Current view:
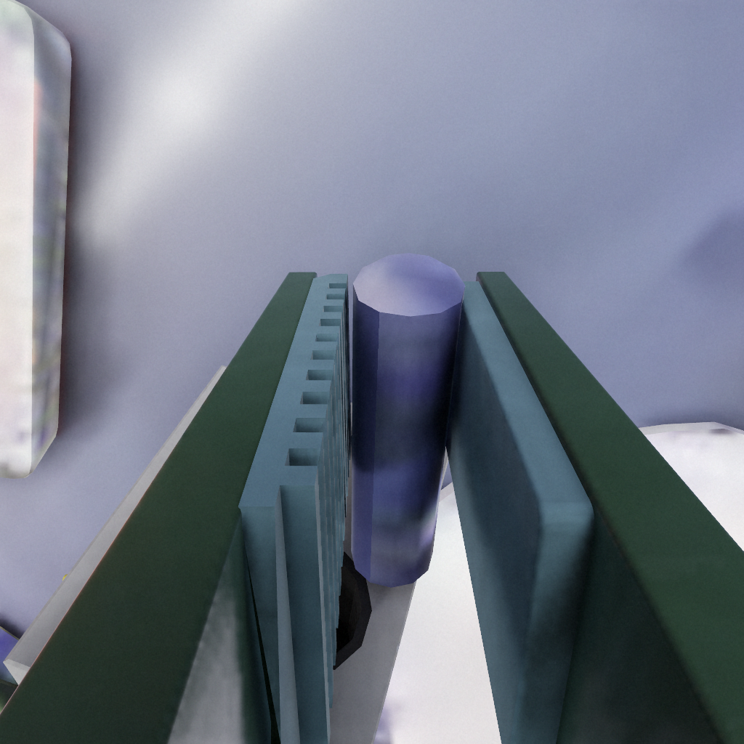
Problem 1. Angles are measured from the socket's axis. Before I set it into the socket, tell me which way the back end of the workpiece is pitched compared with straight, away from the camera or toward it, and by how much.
Away from the camera by 8°

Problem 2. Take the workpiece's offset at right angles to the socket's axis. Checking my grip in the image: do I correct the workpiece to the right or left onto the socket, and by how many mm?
Left, 11 mm

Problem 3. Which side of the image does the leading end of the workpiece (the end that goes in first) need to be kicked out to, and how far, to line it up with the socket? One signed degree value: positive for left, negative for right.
6°

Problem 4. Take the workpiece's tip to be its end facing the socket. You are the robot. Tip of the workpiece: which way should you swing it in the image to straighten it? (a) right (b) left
b

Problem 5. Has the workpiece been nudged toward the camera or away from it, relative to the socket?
Away from it
